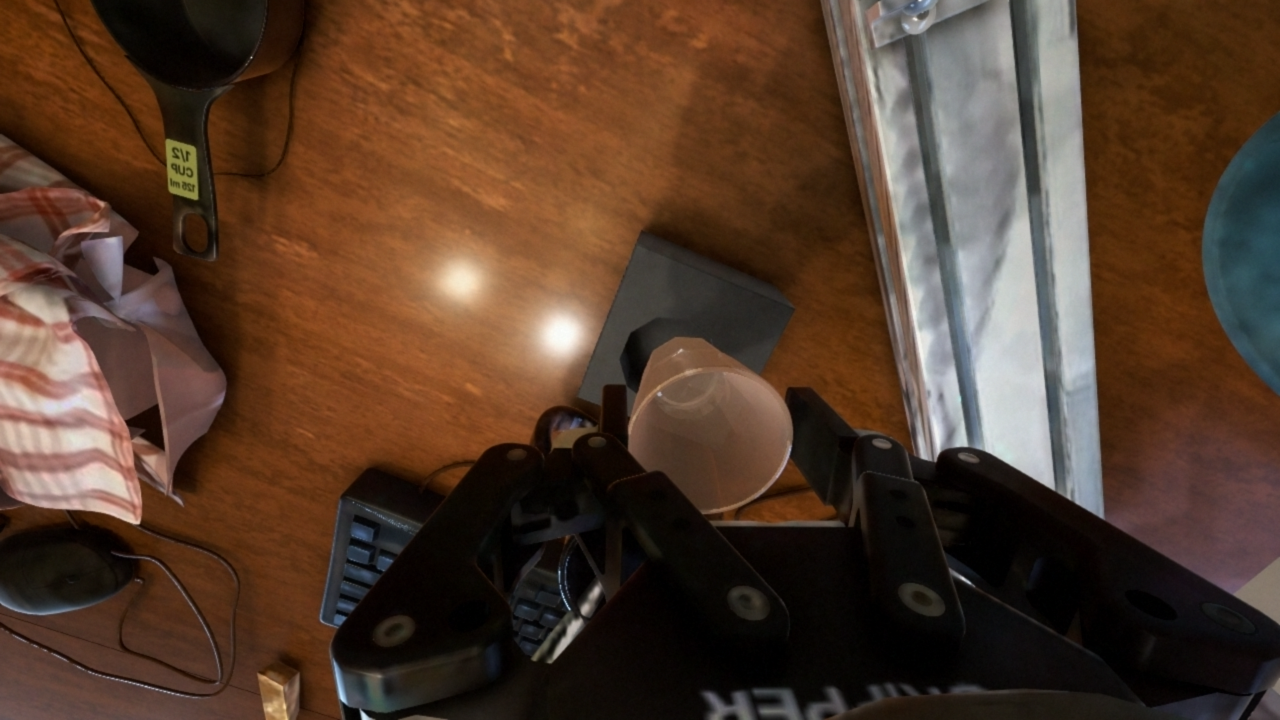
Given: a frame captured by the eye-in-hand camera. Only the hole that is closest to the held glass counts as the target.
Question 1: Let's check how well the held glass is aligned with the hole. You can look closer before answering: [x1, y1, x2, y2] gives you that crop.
[580, 270, 830, 520]
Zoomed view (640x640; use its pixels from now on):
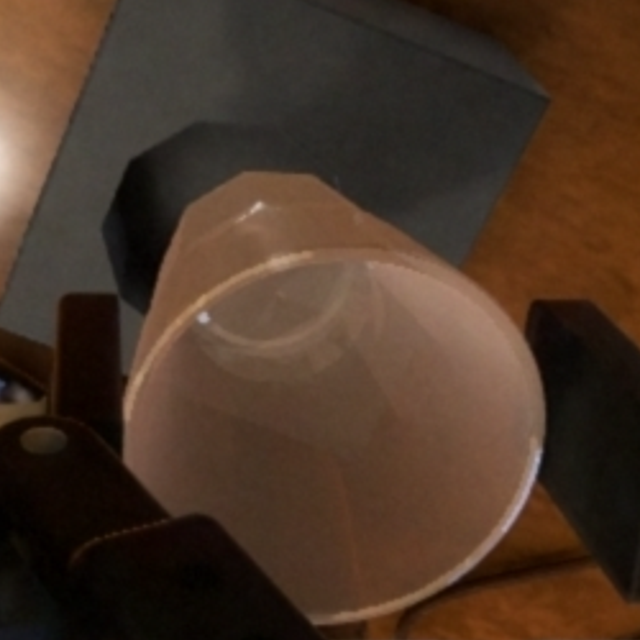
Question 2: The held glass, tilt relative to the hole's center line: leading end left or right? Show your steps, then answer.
Leading end at (267, 267)
50 mm back along its center line: (319, 410)
If it were straight, that would be at (283, 416)
The difference has a component of 37.1 px right
At about 7.65 px/mm, that's 37.1 / 7.65 = 4.8 mm
Its tail end leans asin(4.8 / 50) = 6° that way, so its leading end points left
Answer: left
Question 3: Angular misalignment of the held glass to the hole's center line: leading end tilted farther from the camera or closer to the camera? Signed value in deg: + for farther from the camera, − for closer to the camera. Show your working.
Leading end at (267, 267)
50 mm back along its center line: (319, 410)
If it were straight, that would be at (283, 416)
The difference has a component of 3.2 px closer to the camera
At about 6.68 px/mm, that's 3.2 / 6.68 = 0.5 mm
Its tail end leans asin(0.5 / 50) = 1° that way, so its leading end points farther from the camera
Answer: 1
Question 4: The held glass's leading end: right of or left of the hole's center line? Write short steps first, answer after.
Leading end at (267, 267), hole at (226, 238)
Gap along the axis ≈ 28.7 mm
Pushed straight in, it lands at (261, 207)
Its miss has a component of 36.6 px right
Scale that way ≈ 5.28 px/mm
Offset = 36.6 / 5.28 = 6.9 mm
Answer: right
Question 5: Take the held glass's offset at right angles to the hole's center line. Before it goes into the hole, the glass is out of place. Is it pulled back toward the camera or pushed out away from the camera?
Pulled back
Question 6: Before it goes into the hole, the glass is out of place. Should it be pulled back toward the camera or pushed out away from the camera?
Pushed out
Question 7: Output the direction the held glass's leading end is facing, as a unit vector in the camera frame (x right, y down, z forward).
[-0.05, -0.35, 0.94]
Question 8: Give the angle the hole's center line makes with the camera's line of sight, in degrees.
22
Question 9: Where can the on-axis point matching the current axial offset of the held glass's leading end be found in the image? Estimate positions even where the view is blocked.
(228, 301)
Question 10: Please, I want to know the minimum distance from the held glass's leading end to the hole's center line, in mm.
9.0
